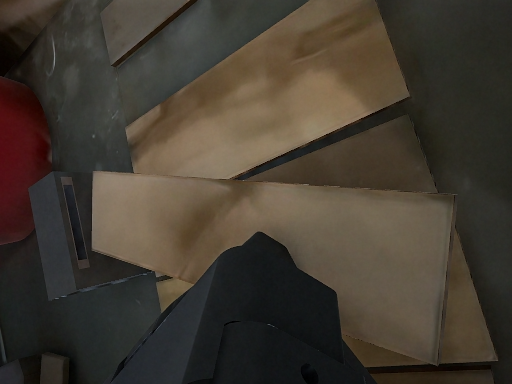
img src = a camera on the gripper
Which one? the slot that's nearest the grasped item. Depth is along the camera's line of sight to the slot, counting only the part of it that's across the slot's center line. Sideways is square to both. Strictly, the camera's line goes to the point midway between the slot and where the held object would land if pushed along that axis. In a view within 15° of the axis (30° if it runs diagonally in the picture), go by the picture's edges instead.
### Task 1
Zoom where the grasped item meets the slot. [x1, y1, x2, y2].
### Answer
[40, 60, 310, 330]
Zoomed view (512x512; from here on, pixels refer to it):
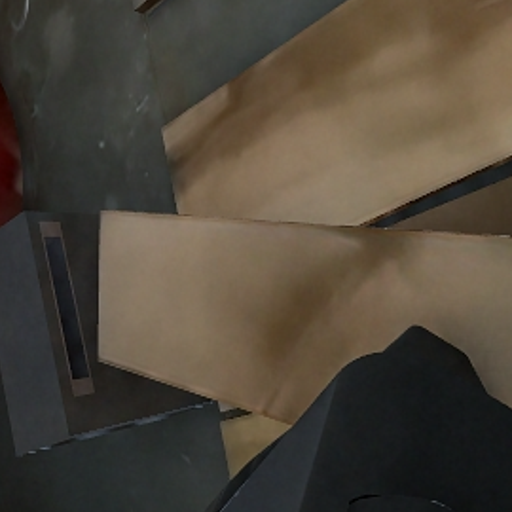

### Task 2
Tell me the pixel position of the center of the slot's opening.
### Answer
(66, 306)

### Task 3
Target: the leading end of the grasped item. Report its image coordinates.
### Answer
(104, 285)

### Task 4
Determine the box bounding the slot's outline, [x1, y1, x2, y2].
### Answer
[43, 236, 89, 380]

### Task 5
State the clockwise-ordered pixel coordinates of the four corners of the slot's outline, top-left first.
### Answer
(43, 236), (60, 236), (89, 377), (72, 380)

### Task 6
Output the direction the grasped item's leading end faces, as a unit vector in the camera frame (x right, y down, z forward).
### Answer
[-0.78, -0.07, 0.63]

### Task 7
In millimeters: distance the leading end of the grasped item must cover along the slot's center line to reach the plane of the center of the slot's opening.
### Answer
25.9 mm

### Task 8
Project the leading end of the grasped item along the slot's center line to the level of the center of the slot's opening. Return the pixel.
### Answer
(66, 305)

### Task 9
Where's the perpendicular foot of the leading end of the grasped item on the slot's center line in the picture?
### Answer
(104, 286)

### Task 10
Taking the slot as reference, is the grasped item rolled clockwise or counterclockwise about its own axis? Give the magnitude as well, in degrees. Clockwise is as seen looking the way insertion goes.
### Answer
0.7° clockwise

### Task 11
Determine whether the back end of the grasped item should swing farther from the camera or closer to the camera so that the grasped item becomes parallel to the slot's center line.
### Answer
farther

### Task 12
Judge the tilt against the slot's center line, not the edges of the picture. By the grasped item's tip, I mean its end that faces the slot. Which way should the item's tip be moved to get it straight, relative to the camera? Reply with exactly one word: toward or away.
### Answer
toward

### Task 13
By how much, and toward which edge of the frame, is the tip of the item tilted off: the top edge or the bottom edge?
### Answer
18.5° toward the top edge

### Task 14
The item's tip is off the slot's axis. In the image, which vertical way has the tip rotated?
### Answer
Up
